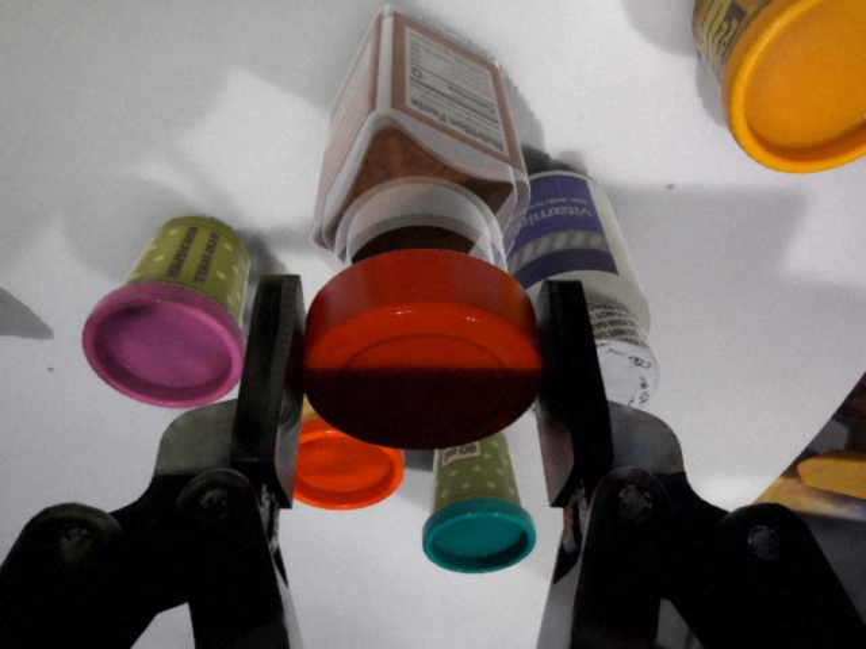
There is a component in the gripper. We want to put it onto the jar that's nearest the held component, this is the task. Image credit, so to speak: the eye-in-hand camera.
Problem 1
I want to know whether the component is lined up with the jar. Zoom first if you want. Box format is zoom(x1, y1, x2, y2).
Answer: zoom(220, 50, 650, 480)
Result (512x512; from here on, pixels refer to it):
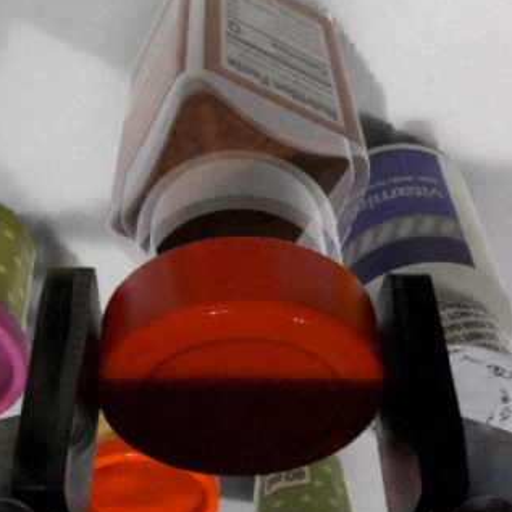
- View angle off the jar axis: 39°
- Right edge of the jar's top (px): (345, 284)
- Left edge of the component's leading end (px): (102, 339)
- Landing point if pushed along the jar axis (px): (238, 273)
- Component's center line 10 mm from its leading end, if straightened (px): (240, 379)
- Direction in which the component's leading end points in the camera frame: [-0.03, -0.75, 0.66]
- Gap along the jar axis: 16 mm
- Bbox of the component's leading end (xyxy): [101, 235, 376, 413]
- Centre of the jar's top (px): (238, 286)

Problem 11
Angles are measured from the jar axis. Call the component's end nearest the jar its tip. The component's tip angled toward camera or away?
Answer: toward

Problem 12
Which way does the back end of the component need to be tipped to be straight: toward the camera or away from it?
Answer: The back end needs to be tipped toward the camera.
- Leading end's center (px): (239, 335)
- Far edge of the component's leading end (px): (241, 414)

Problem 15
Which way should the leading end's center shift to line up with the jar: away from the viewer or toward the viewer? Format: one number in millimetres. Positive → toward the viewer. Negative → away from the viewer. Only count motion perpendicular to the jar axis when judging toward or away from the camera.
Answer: -3

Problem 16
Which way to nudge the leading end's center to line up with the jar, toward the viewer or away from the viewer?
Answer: Away
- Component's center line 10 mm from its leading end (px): (240, 384)
